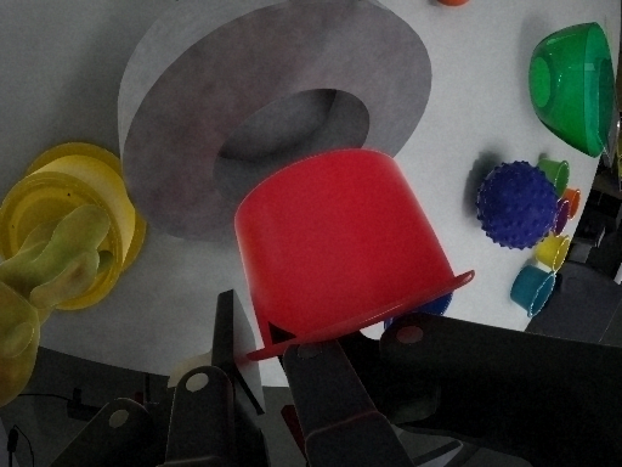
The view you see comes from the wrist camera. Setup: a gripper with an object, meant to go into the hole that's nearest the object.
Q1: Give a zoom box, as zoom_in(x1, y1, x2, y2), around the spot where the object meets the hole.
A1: zoom_in(80, 60, 420, 400)
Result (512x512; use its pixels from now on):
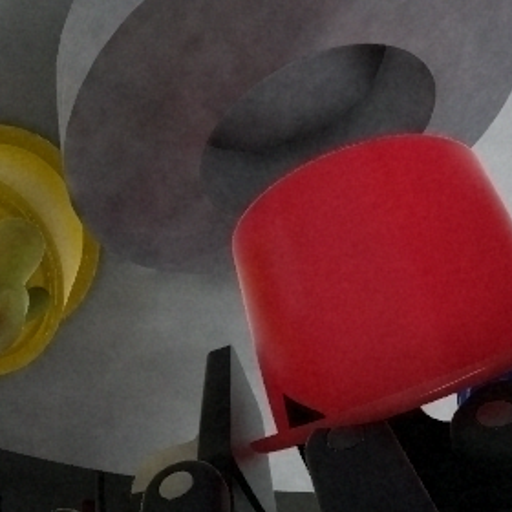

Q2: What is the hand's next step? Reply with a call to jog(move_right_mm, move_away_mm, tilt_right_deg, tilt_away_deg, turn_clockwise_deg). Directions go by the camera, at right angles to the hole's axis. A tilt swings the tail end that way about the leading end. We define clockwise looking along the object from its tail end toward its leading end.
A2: jog(0.3, -0.5, 7, 0, 0)

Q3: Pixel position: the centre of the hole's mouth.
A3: [324, 145]

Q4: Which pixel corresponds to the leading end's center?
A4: [357, 208]

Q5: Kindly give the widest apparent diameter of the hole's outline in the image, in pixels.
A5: 256 px

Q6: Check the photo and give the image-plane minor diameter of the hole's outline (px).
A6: 145 px

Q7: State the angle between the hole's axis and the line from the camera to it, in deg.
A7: 57°

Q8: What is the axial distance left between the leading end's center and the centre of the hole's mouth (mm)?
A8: 18.1 mm

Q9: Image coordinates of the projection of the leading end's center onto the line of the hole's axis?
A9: [358, 206]

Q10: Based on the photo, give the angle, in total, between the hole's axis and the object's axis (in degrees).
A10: 7°
